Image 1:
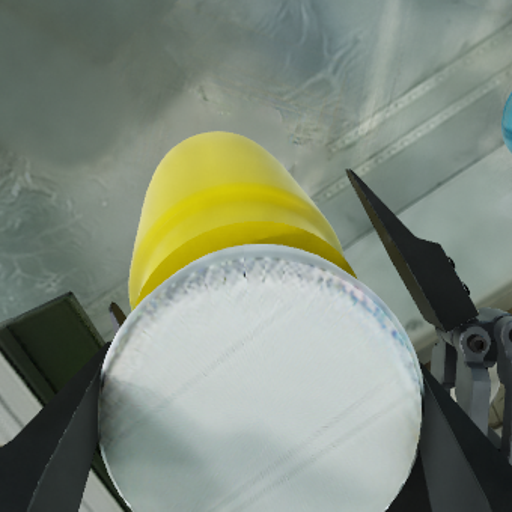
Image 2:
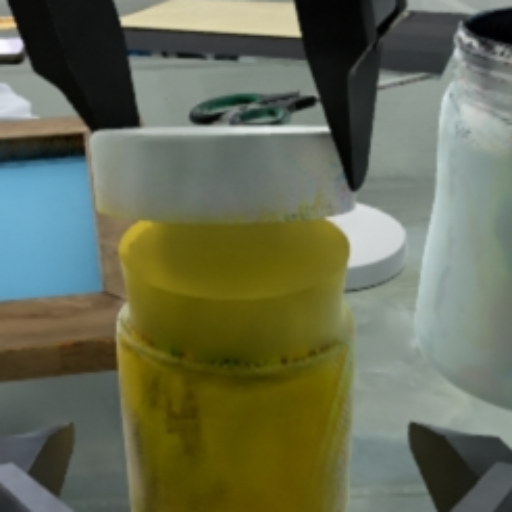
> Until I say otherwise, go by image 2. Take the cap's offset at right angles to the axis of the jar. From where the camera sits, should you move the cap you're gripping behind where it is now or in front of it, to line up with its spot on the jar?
Behind
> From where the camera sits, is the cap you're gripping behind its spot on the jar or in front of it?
In front
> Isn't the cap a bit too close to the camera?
Yes
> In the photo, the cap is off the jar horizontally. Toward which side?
The left side
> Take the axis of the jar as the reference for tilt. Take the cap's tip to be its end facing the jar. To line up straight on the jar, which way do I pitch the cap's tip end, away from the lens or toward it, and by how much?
Away from the lens, 16°
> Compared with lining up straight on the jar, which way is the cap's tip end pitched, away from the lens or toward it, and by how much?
Toward the lens, 16°
